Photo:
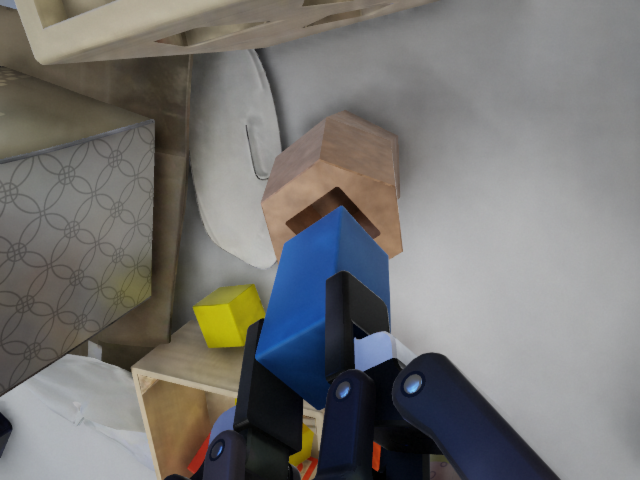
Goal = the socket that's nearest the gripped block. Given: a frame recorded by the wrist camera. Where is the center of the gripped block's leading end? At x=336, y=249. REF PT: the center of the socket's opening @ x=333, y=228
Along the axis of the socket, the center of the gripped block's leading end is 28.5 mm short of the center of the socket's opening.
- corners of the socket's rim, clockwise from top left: x=284, y=223, x=337, y=185, x=382, y=234, x=329, y=267
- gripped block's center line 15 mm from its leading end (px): x=334, y=273
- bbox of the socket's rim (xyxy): [284, 185, 382, 267]
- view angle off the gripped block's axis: 36 degrees
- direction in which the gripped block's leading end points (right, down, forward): [0.08, -0.57, 0.82]
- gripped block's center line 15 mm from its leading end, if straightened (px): x=334, y=273
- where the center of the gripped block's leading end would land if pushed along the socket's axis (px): x=339, y=211
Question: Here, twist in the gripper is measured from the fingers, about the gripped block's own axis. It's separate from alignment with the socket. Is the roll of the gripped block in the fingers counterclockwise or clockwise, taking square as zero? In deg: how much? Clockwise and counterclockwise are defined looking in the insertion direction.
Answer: 0 degrees
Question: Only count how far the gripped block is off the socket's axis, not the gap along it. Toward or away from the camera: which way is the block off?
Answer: Toward the camera
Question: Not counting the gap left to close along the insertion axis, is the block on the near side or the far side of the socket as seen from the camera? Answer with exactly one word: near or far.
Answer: near
